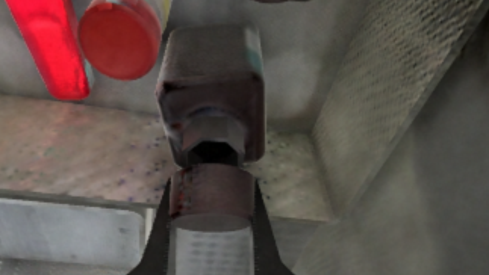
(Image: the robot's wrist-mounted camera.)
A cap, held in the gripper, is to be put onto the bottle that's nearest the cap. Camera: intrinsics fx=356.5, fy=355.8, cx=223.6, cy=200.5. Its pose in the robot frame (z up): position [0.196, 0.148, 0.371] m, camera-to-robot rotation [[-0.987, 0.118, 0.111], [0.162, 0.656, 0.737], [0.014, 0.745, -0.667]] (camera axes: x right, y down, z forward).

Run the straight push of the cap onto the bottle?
No. Tilt the cap's back end 25° closer to the camera, pivoting on its leading end. Then slide it straight on.

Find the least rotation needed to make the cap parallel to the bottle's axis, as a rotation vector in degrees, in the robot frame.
[24, -5, 0]

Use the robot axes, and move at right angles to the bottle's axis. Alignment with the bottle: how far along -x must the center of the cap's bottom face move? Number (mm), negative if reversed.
0

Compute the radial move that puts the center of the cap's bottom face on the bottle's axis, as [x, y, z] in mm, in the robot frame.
[0.2, -0.1, 0.0]

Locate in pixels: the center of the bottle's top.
(213, 162)

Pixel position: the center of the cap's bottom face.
(213, 179)

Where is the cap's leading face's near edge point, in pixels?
(213, 162)

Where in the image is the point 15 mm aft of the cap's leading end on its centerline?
(212, 223)

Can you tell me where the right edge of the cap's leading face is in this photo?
(255, 179)

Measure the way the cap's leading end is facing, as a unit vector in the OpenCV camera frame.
[0.01, -0.96, 0.29]

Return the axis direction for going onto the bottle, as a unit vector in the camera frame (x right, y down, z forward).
[-0.01, -0.75, 0.67]

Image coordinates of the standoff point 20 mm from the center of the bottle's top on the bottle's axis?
(212, 206)

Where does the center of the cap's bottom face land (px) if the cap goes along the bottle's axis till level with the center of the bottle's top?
(213, 162)

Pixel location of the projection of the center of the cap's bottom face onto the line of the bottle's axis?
(212, 178)
